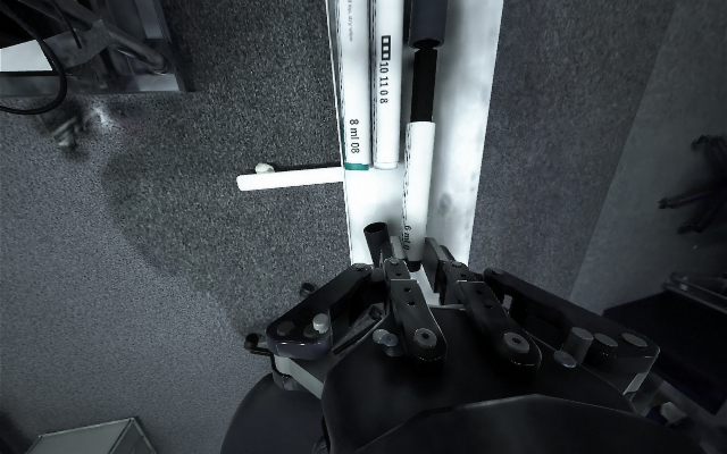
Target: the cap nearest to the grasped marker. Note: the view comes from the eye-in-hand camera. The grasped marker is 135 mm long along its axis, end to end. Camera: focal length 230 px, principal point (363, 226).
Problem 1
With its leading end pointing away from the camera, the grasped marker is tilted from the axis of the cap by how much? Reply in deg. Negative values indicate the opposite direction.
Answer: 8
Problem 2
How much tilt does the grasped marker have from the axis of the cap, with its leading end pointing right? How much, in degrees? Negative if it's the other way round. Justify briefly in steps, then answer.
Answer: Leading end at (426, 53)
50 mm back along its center line: (419, 143)
If it were straight, that would be at (417, 144)
The difference has a component of 2.1 px right
At about 1.57 px/mm, that's 2.1 / 1.57 = 1.3 mm
Its back end leans asin(1.3 / 50) = 1° that way, so its leading end points left
Answer: -1
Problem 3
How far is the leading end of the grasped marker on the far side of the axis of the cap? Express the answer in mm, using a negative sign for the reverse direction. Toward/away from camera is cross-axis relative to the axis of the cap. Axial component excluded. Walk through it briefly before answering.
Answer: Leading end at (426, 53), cap at (426, 43)
Gap along the axis ≈ 4.2 mm
Pushed straight in, it lands at (426, 44)
Its miss has a component of 1.6 px farther from the camera
Scale that way ≈ 0.62 px/mm
Offset = 1.6 / 0.62 = 2.6 mm
Answer: 2.6
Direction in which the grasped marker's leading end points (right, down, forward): [0.02, -0.97, -0.24]
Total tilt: 8°
